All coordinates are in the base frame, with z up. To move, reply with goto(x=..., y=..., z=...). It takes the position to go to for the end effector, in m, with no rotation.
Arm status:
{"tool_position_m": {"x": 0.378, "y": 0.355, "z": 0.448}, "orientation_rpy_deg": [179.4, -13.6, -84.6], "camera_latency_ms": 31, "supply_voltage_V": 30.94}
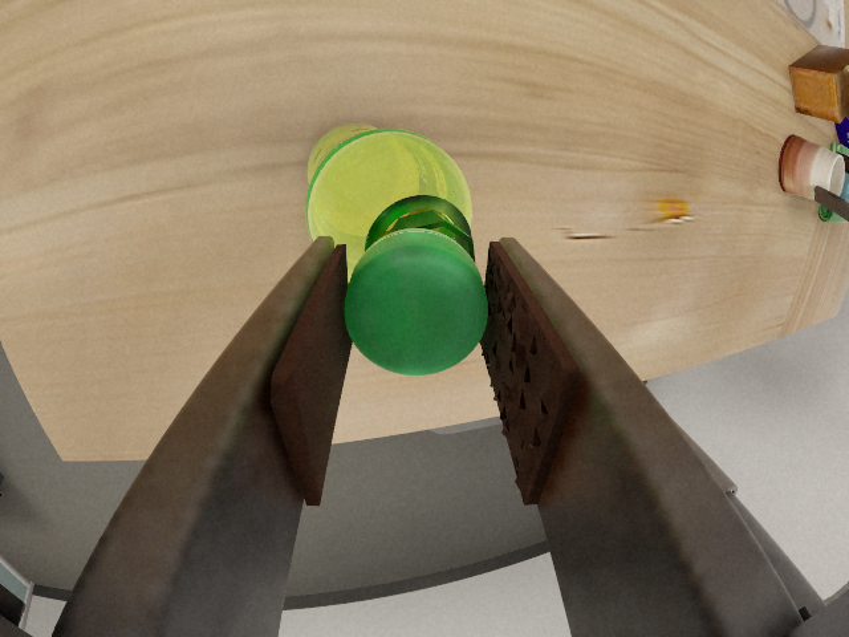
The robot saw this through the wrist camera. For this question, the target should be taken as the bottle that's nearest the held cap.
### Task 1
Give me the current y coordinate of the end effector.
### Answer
0.355
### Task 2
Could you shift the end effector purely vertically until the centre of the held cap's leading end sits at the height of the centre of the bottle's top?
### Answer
goto(x=0.378, y=0.355, z=0.437)
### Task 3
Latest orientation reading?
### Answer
[179.4, -13.6, -84.6]
